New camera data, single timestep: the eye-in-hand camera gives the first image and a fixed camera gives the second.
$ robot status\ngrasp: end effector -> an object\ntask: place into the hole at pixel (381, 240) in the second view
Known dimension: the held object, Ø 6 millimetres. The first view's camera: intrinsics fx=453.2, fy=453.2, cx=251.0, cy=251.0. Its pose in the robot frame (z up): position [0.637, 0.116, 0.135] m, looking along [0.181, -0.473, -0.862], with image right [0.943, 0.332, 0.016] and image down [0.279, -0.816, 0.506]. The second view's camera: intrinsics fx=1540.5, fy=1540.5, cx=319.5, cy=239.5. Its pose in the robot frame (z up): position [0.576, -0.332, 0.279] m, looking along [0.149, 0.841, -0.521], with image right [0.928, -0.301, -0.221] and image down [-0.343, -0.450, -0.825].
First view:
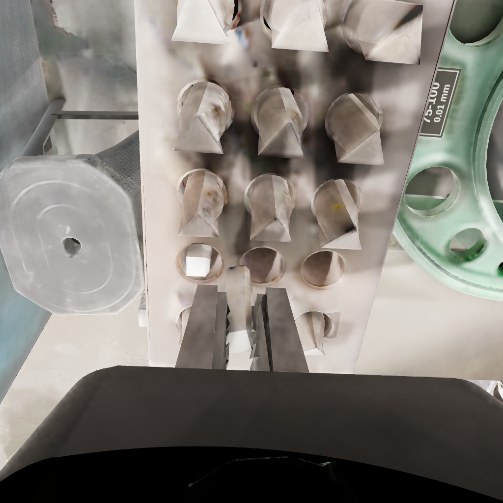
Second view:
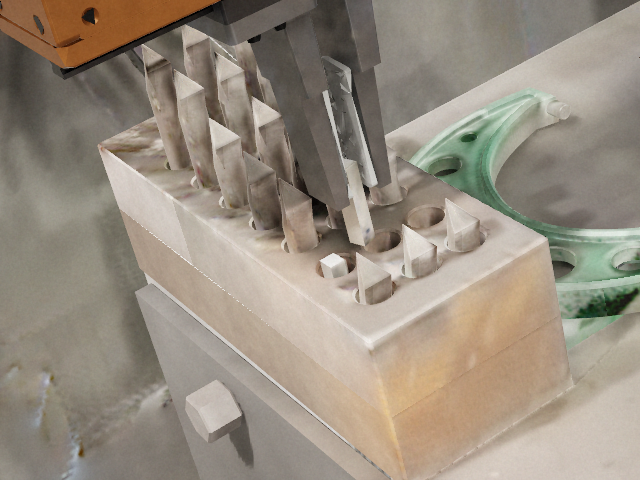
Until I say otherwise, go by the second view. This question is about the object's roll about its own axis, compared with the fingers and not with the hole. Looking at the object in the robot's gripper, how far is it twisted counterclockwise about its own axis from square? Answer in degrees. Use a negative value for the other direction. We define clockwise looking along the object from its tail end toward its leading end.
16
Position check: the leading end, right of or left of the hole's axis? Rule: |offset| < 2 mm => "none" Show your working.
Leading end at (363, 239), hole at (381, 240)
Gap along the axis ≈ 3.9 mm
Pushed straight in, it lands at (366, 249)
Its miss has a component of 17.2 px left
Scale that way ≈ 3.3 px/mm
Offset = 17.2 / 3.3 = 5.2 mm
Final answer: left
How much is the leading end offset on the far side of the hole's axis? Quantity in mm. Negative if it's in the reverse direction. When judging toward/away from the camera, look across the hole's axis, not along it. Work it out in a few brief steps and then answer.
The second view: leading end at (363, 239), hole at (381, 240)
The first view: leading end at (239, 275), hole at (262, 267)
Let g be the gap along the axis, d the offset away from the second view's camera, and s the offset to the right in the second view
s ≈ -5.2 mm
In the second view it looks 1.6 mm out along the axis: 0.85 g + 0.53 d = 1.6
In the first view it looks 1.7 mm out along the axis: 0.54 g - 0.69 d + 0.49 s = 1.7
Solving: g = 3.8 mm, d = -3.1 mm
Final answer: -3.1
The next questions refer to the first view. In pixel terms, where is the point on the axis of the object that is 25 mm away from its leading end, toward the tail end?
(239, 337)
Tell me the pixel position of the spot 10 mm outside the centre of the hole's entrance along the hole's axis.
(263, 288)
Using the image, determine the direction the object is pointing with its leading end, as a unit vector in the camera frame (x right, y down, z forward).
[-0.02, -0.49, 0.87]
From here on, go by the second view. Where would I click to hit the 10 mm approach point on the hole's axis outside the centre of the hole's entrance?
(375, 212)
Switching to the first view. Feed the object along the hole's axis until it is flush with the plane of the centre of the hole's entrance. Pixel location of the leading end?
(239, 267)
